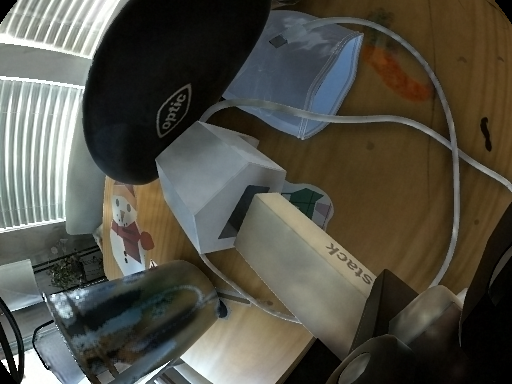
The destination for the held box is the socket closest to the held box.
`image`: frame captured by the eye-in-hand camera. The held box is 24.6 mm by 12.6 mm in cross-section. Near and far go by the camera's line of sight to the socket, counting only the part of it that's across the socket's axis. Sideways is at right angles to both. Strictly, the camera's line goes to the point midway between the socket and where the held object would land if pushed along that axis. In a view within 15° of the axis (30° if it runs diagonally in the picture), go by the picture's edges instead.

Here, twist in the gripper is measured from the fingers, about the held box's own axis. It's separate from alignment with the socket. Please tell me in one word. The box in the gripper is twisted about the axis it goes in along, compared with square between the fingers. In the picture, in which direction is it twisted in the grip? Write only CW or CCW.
CCW
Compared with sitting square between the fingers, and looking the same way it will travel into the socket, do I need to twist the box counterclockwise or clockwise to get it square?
clockwise
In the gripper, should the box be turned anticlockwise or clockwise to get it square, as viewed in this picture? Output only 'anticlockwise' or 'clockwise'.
clockwise
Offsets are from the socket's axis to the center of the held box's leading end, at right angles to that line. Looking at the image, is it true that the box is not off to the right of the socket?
No
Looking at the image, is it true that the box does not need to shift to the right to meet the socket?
Yes
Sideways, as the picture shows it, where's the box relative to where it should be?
Too far right
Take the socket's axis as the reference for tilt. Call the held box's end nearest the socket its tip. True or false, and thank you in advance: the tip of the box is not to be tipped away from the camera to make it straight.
True
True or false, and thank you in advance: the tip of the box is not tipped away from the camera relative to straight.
False
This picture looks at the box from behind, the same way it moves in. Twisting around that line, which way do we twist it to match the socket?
Clockwise.
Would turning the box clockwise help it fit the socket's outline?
Yes.
